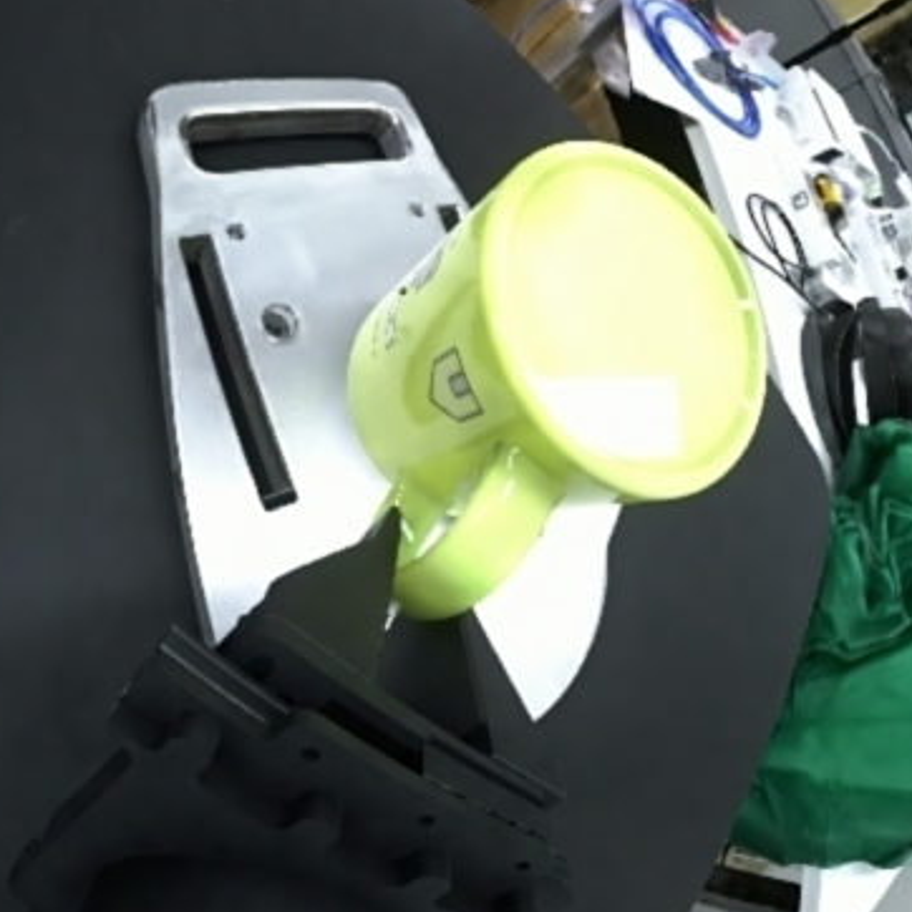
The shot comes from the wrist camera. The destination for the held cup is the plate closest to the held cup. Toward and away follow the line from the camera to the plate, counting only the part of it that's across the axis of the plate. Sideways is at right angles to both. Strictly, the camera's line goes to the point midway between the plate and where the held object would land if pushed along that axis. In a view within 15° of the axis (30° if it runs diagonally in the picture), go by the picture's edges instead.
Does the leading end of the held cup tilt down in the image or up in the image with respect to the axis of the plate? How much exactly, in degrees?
0°

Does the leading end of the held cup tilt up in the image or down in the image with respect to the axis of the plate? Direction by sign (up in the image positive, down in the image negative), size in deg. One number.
0

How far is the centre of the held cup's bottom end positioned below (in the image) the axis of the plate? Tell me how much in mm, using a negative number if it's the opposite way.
17

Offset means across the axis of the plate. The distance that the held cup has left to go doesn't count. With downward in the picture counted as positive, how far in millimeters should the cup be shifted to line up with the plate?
-17 mm

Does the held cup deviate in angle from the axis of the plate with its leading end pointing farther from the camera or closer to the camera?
farther

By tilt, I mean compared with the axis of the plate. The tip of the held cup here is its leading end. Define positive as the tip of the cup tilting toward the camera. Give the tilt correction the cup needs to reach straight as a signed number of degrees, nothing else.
9

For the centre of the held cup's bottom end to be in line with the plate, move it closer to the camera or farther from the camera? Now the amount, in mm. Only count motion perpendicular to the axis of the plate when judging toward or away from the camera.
11 mm closer

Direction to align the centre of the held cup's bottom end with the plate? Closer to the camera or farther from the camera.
closer

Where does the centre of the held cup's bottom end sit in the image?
[465, 392]

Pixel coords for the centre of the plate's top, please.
[394, 379]

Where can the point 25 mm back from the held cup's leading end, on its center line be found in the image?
[500, 376]

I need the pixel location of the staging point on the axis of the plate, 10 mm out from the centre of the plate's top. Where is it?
[407, 370]

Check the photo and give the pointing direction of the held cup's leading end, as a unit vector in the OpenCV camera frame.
[-0.40, 0.17, 0.90]

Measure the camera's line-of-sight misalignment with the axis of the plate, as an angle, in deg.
32

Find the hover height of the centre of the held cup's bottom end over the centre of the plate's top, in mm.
18

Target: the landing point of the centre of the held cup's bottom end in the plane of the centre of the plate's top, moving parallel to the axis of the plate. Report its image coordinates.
[439, 406]

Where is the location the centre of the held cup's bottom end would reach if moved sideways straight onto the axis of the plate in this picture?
[419, 362]
